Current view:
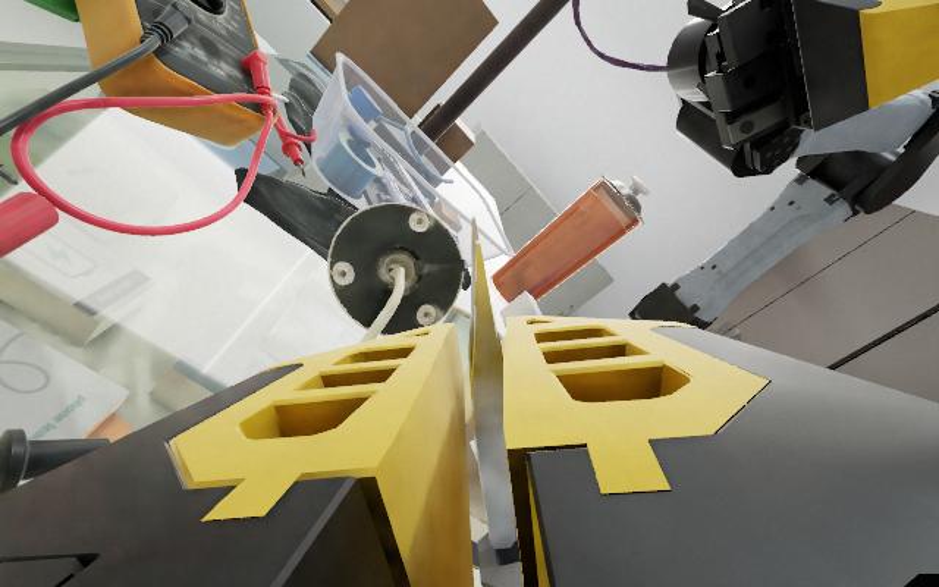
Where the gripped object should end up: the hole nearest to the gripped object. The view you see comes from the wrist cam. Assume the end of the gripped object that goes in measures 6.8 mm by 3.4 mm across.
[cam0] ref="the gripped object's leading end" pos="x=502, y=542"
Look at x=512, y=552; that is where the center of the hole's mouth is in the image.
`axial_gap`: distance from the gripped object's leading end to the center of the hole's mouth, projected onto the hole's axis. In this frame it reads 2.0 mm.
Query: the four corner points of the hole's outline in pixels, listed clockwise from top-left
x=494, y=546, x=527, y=537, x=531, y=558, x=497, y=567
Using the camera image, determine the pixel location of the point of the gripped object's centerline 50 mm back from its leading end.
x=488, y=397
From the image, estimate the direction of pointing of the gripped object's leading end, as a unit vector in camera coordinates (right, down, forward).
[0.09, 0.87, 0.48]
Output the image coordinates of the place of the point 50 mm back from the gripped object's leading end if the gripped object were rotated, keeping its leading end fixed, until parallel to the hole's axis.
x=445, y=389
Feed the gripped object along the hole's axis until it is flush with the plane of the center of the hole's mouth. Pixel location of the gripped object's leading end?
x=504, y=547
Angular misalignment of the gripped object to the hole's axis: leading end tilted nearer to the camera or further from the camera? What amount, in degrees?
further, 8 degrees
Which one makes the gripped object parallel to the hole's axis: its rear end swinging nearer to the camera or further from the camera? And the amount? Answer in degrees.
further, 8 degrees
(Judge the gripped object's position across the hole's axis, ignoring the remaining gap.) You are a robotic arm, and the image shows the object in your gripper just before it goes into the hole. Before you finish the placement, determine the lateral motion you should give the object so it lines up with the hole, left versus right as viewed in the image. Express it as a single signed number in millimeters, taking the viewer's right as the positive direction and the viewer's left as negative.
+1.6 mm
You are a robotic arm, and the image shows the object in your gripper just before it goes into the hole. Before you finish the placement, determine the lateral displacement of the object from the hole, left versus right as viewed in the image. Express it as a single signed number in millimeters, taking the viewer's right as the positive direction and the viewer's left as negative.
-1.6 mm
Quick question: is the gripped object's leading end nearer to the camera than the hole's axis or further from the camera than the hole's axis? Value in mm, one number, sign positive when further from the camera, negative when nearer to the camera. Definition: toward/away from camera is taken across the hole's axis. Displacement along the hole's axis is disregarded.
2.0
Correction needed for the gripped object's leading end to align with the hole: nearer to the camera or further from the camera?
nearer
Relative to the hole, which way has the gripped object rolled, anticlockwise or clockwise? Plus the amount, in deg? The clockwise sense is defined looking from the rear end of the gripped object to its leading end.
clockwise, 2 degrees
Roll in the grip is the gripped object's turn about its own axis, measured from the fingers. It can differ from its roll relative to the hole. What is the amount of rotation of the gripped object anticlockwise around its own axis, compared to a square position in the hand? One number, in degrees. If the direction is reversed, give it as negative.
4
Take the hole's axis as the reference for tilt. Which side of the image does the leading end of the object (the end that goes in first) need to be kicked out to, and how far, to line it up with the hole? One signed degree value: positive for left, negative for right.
-9°
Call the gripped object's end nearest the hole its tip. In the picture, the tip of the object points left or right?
left
